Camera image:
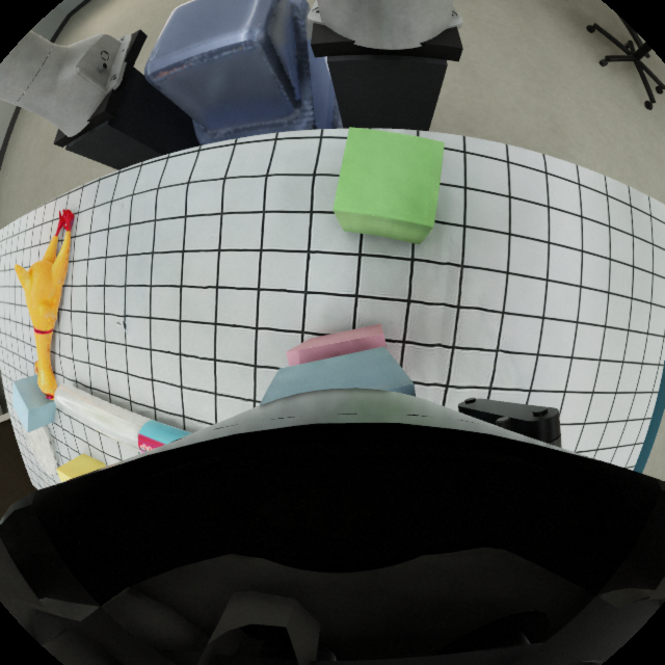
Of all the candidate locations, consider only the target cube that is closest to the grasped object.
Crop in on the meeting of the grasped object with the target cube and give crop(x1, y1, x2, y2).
crop(230, 290, 460, 520)
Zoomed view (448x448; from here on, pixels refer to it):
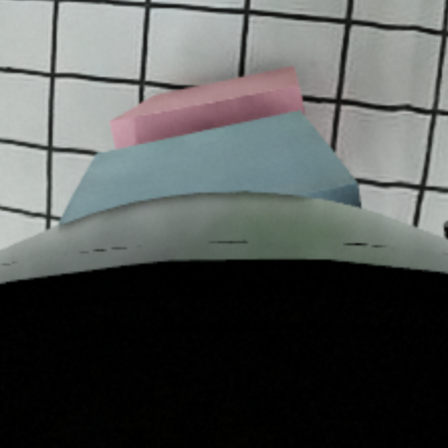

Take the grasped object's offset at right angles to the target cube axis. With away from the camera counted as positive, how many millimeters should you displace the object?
-7 mm

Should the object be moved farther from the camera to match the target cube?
No

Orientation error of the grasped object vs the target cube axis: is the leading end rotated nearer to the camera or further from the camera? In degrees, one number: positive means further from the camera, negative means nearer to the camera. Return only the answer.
-0.3

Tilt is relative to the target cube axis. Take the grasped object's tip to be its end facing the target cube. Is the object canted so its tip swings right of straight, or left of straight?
Left

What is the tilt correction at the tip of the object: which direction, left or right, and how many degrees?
Right, 9.4°
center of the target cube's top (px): (221, 196)
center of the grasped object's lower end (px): (218, 227)
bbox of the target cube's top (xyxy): [107, 83, 332, 291]
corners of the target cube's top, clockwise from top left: (107, 121), (300, 83), (332, 265), (150, 291)
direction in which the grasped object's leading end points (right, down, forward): [-0.01, -0.18, 0.98]
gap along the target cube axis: 13 mm
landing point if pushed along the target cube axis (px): (222, 214)
